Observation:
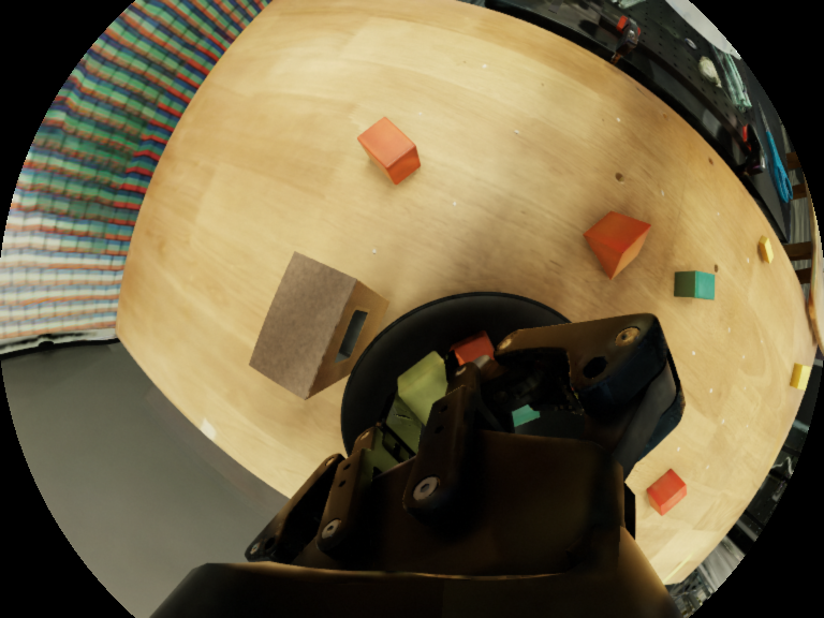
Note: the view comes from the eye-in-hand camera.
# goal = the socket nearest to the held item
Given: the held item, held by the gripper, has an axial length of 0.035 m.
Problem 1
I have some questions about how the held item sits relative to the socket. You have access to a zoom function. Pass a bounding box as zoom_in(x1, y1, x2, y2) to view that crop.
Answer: zoom_in(280, 240, 500, 460)
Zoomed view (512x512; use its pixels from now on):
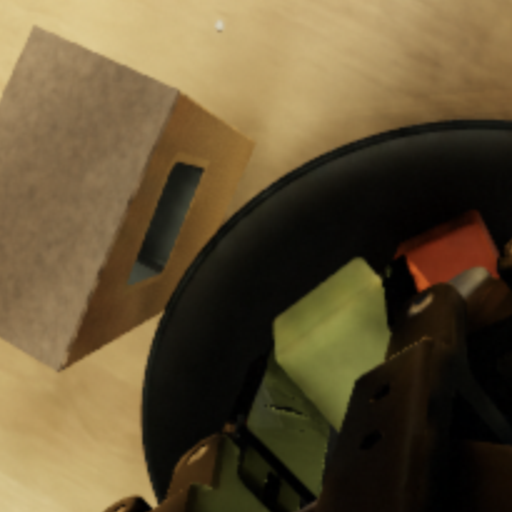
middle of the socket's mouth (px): x=167, y=223
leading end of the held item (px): x=318, y=302
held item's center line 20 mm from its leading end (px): x=373, y=364
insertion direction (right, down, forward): [-0.91, -0.41, 0.08]
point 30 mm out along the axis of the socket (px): x=285, y=279
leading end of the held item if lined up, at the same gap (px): x=321, y=296
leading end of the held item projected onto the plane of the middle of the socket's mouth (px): x=165, y=229

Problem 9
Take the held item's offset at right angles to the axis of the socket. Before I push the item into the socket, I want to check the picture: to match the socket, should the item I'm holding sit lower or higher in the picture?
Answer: higher

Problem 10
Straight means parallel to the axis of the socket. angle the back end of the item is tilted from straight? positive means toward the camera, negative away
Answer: -14°

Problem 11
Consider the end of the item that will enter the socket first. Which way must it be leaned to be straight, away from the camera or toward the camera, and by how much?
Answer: Away from the camera, 14°
